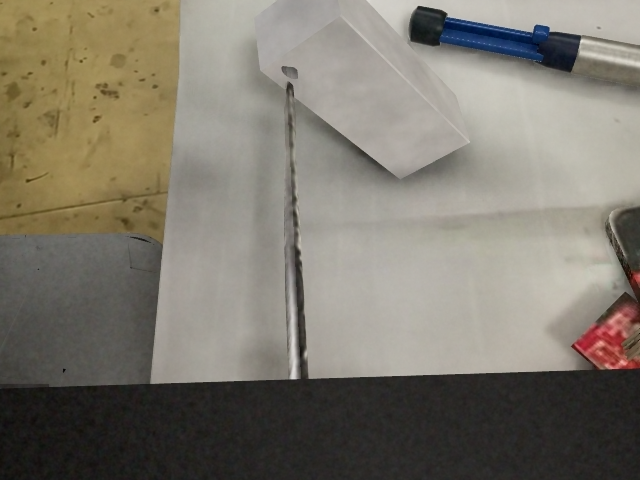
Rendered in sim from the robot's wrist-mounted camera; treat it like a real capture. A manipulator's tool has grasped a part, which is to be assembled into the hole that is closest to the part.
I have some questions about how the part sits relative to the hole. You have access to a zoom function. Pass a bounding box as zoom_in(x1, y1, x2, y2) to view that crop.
zoom_in(250, 40, 350, 140)
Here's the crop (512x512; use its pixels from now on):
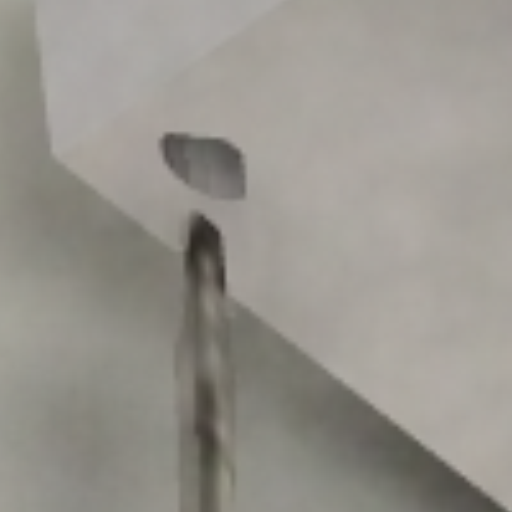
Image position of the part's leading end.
(204, 222)
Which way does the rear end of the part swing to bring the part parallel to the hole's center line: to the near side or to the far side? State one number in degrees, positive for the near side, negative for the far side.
-2.1
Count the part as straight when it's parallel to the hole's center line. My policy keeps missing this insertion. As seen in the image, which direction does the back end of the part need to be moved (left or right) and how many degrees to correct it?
Right, 5.3 degrees
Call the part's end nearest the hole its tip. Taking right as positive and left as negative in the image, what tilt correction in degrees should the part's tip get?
-5.3°
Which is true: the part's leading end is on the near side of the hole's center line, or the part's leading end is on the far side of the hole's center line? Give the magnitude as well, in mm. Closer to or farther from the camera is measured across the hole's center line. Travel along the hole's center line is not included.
far side, 4.3 mm
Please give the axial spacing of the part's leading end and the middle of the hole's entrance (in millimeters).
0.8 mm
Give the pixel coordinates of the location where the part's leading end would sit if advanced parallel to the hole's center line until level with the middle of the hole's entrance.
(202, 212)
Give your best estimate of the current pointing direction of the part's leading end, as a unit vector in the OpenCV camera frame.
[-0.04, -0.84, 0.54]
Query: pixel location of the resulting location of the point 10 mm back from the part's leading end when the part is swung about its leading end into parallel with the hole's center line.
(220, 335)
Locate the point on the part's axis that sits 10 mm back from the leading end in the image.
(206, 333)
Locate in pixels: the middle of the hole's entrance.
(208, 164)
